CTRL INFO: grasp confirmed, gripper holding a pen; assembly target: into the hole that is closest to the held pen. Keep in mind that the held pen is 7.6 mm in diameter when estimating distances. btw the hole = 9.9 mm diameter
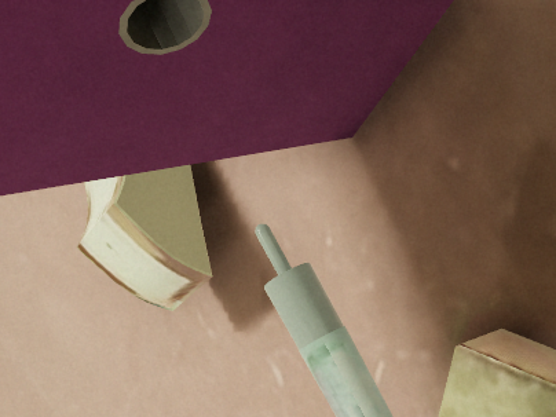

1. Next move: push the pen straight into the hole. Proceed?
Not yet. Tilt the pen's tail end 4 degrees left and 4 degrees towards the camera, pivoting on its leading end. Then slide it straight in.
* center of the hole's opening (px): (166, 22)
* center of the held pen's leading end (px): (259, 224)

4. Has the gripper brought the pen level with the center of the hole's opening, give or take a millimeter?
no
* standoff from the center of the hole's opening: 25.3 mm
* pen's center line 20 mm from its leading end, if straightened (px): (324, 365)
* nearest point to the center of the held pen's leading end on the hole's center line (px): (259, 223)
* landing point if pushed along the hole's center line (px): (165, 23)
